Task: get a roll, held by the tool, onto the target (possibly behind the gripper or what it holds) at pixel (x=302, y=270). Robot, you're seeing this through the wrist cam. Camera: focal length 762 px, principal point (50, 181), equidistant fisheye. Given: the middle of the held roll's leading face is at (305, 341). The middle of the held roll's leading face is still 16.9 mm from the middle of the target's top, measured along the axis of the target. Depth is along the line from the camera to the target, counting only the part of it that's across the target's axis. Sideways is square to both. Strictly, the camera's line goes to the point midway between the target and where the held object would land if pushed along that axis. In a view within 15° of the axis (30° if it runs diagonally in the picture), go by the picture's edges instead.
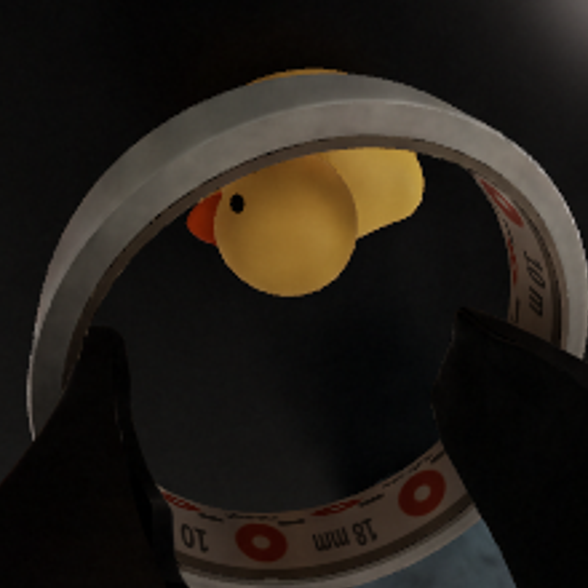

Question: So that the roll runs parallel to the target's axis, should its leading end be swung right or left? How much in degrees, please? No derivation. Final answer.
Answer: right, 5°

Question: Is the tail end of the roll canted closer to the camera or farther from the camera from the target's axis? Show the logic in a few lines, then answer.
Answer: If it were straight, the roll would be seen about 49° from end-on
It's seen about 34° from end-on
Its tail end leans 49 - 34 = 15° closer to the camera, so its leading end points farther from the camera
Final answer: closer

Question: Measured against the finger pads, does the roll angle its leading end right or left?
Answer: right
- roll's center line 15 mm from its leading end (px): (329, 391)
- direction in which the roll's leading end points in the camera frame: [0.06, -0.32, 0.95]
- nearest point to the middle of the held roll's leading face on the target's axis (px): (325, 337)
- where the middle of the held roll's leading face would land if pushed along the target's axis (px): (284, 273)
